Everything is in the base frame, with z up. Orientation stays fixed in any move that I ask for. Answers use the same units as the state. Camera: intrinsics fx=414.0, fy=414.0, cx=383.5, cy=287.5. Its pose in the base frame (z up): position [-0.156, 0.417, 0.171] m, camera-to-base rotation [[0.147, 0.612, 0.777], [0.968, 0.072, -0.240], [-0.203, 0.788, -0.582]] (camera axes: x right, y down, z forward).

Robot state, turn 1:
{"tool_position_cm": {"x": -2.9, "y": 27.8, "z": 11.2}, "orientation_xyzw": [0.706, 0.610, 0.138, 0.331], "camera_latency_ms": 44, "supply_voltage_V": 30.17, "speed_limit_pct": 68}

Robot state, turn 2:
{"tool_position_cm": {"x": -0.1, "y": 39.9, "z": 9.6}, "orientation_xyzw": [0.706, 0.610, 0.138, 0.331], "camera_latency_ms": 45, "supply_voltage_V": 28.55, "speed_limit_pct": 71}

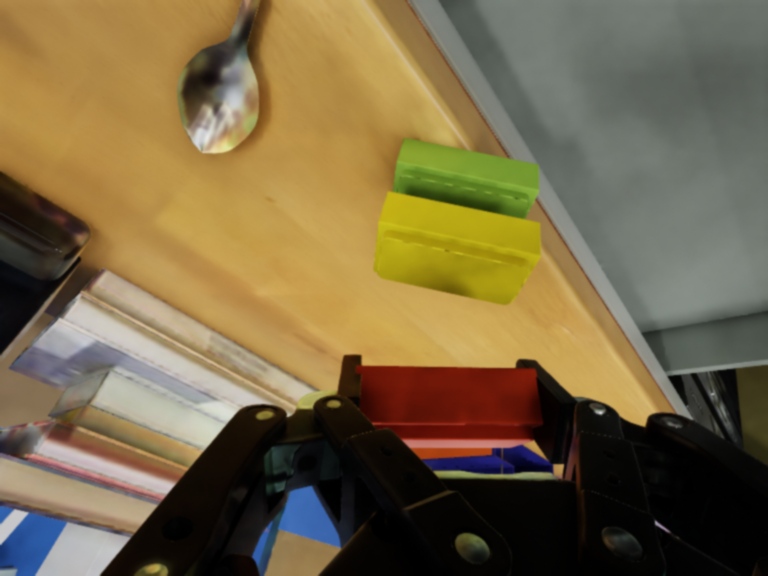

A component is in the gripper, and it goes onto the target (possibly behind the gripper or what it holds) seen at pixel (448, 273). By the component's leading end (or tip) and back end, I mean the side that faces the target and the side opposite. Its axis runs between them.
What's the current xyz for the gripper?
{"x": -0.1, "y": 39.9, "z": 9.6}
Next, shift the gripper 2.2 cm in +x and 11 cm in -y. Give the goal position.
{"x": 2.1, "y": 28.9, "z": 9.6}
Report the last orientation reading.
[0.706, 0.610, 0.138, 0.331]
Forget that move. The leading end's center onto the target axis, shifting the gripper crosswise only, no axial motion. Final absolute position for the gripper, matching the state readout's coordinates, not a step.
{"x": -1.7, "y": 39.9, "z": 9.6}
